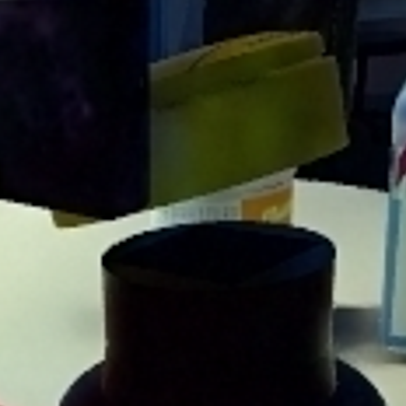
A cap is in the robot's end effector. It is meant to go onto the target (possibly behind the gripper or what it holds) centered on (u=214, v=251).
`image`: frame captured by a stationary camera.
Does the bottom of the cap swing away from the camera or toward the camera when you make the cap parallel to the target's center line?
Away
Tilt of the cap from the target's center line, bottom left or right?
Right
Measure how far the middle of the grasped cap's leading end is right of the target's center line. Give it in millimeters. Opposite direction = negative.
-2.6
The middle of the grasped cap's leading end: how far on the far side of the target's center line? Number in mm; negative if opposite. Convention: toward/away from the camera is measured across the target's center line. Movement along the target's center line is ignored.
1.4
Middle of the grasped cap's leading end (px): [194, 185]
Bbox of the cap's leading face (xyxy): [55, 141, 347, 228]
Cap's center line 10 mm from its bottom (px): [177, 114]
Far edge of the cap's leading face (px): [200, 174]
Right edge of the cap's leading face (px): [347, 141]
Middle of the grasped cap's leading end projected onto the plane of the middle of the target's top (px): [195, 249]
